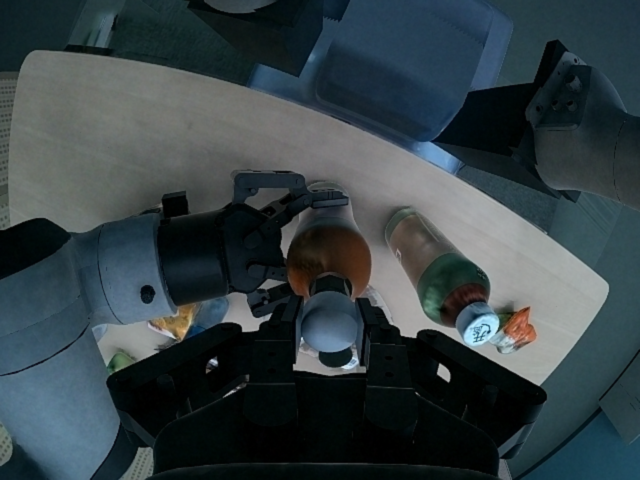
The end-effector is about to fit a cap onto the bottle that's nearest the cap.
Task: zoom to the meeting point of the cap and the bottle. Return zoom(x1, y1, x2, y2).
zoom(280, 250, 390, 360)
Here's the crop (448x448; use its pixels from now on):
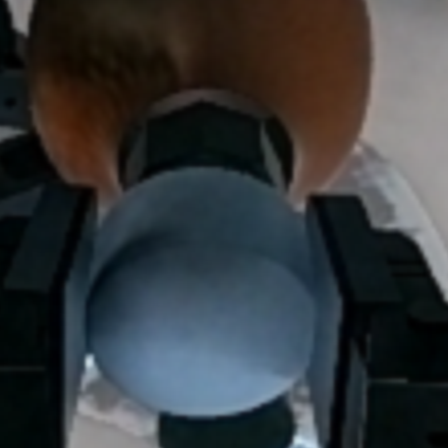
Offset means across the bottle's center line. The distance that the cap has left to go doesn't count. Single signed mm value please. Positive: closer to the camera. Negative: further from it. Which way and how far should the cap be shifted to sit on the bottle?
-3
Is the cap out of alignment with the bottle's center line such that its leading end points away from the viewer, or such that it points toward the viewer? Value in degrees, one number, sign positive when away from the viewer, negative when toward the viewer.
0
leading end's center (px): [202, 255]
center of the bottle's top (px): [205, 215]
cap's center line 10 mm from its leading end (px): [202, 301]
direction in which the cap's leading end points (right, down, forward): [0.04, -0.38, 0.92]
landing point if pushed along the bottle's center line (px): [199, 199]
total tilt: 2°
